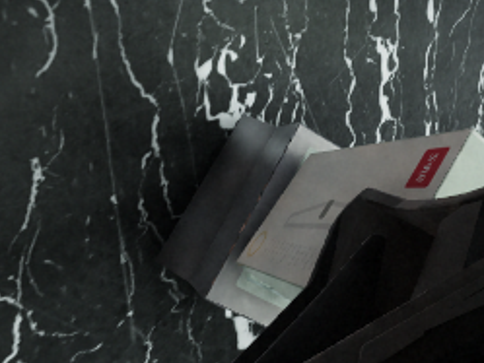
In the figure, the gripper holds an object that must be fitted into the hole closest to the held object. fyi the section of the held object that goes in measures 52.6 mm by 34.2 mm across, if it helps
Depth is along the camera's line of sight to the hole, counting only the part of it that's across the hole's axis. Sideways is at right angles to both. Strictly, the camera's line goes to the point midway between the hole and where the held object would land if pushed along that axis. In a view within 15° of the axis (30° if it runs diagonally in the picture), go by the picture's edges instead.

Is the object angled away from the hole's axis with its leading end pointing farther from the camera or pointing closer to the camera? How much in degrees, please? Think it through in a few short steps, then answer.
If it were straight, the object would be seen about 20° from end-on
It's seen about 22° from end-on
Its tail end leans 22 - 20 = 2° farther from the camera, so its leading end points closer to the camera
=> 2° closer

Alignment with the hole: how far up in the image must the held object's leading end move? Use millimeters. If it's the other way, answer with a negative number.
-1.4

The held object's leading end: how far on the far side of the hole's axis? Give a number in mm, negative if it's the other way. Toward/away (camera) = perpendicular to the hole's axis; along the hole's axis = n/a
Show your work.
Leading end at (306, 229), hole at (316, 236)
Gap along the axis ≈ 5.7 mm
Pushed straight in, it lands at (301, 228)
Its miss has a component of 16.0 px closer to the camera
Scale that way ≈ 2.25 px/mm
Offset = 16.0 / 2.25 = 7.1 mm
=> -7.1

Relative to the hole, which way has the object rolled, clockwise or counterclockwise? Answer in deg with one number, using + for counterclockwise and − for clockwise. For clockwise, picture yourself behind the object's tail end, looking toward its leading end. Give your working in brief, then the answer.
Across its leading end, its midline runs from (269, 286) to (340, 176)
Matched to the hole, that would run from (276, 290) to (334, 172)
So it's rolled about 8° clockwise
=> -8

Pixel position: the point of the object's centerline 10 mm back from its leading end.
(315, 231)

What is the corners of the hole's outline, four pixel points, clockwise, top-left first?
(310, 157), (379, 197), (321, 316), (245, 279)

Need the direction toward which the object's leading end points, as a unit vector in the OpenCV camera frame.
[-0.47, 0.12, 0.88]

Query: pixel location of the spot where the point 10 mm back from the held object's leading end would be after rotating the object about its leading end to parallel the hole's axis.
(314, 232)

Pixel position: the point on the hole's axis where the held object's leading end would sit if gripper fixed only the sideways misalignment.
(320, 237)
